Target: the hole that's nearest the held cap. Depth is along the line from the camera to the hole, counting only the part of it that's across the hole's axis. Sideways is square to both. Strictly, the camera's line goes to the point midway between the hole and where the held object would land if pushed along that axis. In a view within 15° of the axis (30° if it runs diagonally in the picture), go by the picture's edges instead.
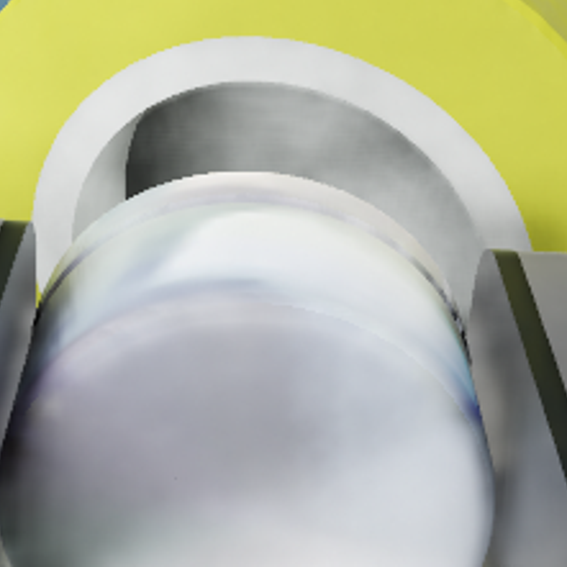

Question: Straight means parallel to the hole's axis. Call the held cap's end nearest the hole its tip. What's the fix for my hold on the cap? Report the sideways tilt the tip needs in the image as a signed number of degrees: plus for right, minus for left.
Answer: 14°
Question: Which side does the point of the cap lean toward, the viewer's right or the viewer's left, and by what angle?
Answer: The viewer's left, 14°
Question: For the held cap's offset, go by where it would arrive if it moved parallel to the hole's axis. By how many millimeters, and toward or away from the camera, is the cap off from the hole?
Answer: 2.8 mm away from the camera.
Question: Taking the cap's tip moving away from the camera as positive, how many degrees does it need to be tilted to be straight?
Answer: -7°
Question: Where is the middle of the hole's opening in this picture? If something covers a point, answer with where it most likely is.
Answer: (273, 279)
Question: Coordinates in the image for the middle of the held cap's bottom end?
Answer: (248, 353)
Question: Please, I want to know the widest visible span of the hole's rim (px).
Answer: 433
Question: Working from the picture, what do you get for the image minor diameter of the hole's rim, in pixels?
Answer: 361
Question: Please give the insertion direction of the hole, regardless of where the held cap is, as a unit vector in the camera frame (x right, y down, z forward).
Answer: [0.28, -0.35, 0.89]
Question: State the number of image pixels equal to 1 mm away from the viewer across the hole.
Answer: 11.5
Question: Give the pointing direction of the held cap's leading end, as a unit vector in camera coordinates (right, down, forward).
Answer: [0.02, -0.36, 0.93]
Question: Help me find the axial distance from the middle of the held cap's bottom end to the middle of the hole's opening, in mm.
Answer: 5.8
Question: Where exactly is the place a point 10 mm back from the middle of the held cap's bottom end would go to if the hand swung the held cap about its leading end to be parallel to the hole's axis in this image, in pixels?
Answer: (206, 430)
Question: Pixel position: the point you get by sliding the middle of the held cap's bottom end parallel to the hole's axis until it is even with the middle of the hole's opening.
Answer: (269, 314)
